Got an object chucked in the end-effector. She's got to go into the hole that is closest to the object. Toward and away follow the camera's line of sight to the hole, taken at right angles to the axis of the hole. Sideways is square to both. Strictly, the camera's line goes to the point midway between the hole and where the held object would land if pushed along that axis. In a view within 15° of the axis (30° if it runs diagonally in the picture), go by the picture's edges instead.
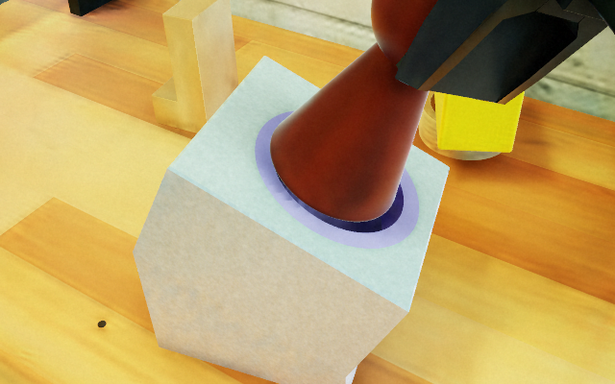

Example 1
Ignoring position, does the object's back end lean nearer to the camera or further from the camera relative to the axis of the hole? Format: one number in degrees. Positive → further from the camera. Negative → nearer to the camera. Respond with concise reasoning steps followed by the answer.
If it were straight, the object would be seen about 52° from end-on
It's seen about 51° from end-on
Its back end leans 52 - 51 = 1° nearer to the camera, so its leading end points further from the camera
Answer: -1
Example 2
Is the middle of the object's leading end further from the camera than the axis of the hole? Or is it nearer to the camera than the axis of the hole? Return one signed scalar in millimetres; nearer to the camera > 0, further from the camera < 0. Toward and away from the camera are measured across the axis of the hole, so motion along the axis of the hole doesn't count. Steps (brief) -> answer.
Leading end at (332,168), hole at (340,174)
Gap along the axis ≈ 2.1 mm
Pushed straight in, it lands at (329,173)
Its miss has a component of 4.9 px nearer to the camera
Scale that way ≈ 2.19 px/mm
Offset = 4.9 / 2.19 = 2.2 mm
Answer: 2.2
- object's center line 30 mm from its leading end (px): (384,90)
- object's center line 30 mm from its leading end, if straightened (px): (384,89)
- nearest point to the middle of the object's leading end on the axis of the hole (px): (343,169)
